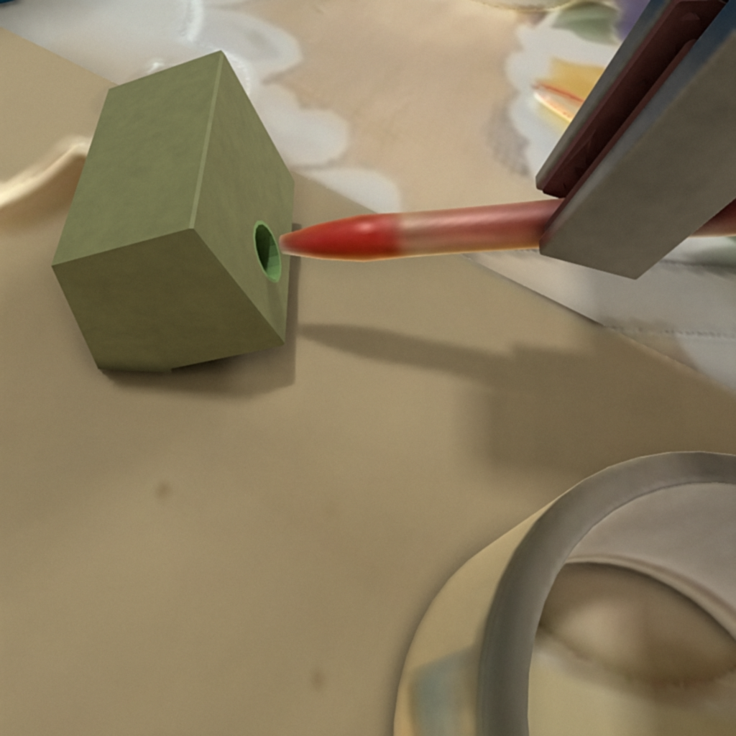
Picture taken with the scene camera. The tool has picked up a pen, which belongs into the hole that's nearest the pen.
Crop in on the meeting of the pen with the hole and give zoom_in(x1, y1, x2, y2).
zoom_in(220, 110, 450, 340)
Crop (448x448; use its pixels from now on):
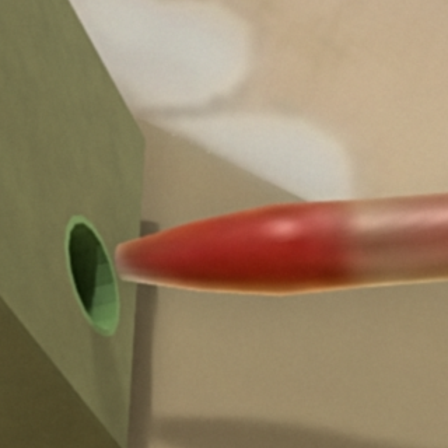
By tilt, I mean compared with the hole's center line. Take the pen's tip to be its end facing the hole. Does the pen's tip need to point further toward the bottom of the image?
Yes
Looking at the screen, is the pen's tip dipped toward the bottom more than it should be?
No
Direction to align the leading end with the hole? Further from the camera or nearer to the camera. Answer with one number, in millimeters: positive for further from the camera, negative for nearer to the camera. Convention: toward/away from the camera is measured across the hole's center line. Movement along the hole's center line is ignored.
+0.7
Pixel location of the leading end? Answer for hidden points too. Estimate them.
(121, 262)
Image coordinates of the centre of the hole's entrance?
(93, 276)
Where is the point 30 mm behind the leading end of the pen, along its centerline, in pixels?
(364, 242)
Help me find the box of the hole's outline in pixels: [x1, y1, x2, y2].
[68, 222, 116, 328]
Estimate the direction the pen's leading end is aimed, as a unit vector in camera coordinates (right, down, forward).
[-0.97, 0.03, 0.24]
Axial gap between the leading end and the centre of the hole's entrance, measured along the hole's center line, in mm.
4.3 mm
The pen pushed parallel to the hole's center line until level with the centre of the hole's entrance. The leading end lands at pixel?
(89, 270)
